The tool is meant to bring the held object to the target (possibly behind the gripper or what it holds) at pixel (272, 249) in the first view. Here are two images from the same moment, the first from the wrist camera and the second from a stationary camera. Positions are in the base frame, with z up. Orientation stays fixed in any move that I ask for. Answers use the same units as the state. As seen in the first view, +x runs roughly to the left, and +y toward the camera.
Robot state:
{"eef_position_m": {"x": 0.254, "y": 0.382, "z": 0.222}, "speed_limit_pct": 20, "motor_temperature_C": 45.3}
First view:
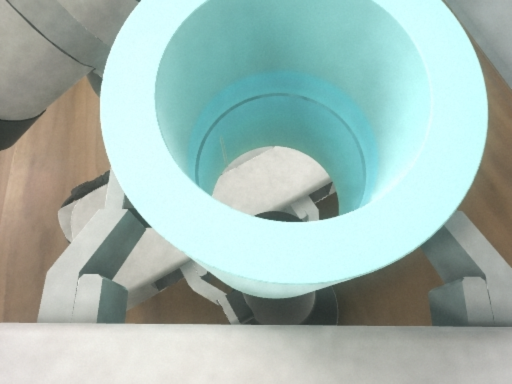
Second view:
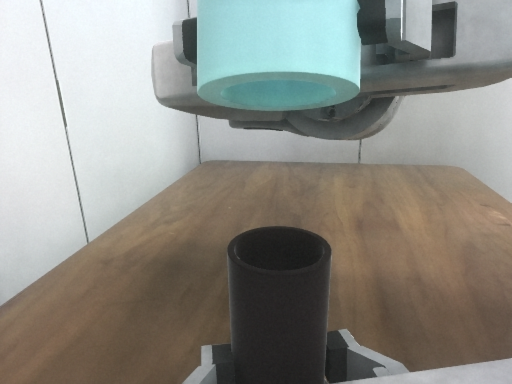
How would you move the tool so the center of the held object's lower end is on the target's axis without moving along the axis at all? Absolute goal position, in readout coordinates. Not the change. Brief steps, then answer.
Now at {"x": 0.254, "y": 0.382, "z": 0.222}
Move by {"x": 0.004, "y": -0.010, "z": 0.000}
x: 0.254 + 0.004 = 0.258
y: 0.382 - 0.010 = 0.372
z: 0.222 + 0.000 = 0.222
Answer: {"x": 0.258, "y": 0.372, "z": 0.222}
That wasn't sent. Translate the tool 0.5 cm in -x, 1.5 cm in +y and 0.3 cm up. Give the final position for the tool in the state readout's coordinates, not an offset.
{"x": 0.249, "y": 0.397, "z": 0.225}
